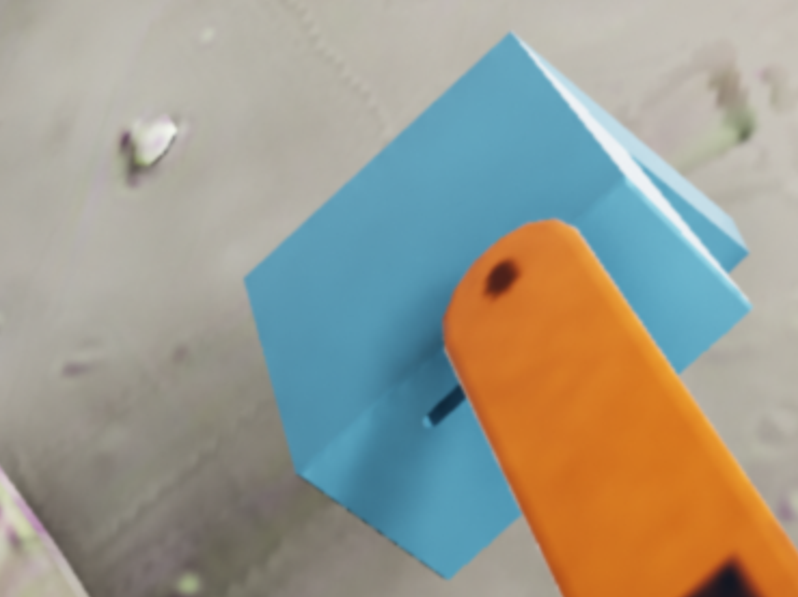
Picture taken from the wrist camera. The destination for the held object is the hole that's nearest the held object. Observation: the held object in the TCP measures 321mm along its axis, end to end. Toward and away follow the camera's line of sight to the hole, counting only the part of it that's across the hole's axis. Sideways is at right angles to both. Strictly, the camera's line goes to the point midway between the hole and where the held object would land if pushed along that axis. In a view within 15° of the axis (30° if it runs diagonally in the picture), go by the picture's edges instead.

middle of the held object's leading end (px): [488, 251]
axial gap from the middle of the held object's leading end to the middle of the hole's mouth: 1.6 mm
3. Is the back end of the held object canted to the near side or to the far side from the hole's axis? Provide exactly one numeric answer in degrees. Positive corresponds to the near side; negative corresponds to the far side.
-1
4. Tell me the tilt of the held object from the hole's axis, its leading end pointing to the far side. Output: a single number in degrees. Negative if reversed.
-1
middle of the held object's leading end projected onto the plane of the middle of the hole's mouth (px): [483, 242]
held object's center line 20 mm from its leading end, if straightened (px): [563, 384]
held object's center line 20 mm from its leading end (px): [564, 386]
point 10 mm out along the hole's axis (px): [520, 434]
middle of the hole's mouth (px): [487, 368]
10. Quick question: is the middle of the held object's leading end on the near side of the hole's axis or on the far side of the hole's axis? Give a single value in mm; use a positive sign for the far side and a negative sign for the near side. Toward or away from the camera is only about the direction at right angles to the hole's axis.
-12.2
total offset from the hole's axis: 13.1 mm
